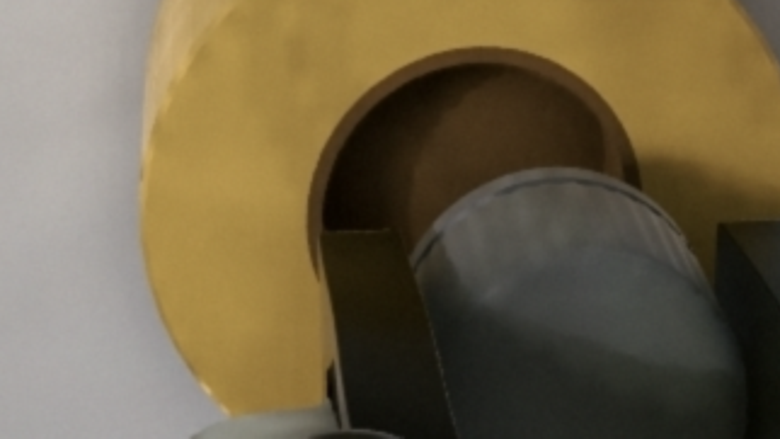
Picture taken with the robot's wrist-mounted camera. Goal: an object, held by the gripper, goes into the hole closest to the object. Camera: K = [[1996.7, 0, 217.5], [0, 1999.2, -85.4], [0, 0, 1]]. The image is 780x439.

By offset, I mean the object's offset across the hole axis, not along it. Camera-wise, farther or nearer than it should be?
Farther

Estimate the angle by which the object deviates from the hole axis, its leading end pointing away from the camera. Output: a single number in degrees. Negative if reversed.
4

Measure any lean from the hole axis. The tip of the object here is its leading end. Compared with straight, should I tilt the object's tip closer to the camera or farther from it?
Closer to the camera.

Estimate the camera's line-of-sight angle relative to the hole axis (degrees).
27°

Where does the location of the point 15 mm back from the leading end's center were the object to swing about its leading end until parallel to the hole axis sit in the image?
(581, 422)

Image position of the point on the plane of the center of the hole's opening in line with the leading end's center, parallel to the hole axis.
(520, 246)

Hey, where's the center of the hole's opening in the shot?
(474, 216)

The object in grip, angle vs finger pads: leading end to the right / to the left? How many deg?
right, 1°

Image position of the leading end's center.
(548, 327)

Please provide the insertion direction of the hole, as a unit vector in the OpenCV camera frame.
[-0.02, -0.30, 0.95]

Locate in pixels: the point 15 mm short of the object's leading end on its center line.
(579, 411)

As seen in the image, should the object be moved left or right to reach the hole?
Left

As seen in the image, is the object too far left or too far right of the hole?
Too far right

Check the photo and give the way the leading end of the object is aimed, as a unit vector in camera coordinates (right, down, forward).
[0.00, -0.24, 0.97]

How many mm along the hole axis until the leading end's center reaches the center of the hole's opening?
15 mm

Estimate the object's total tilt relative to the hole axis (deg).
4°
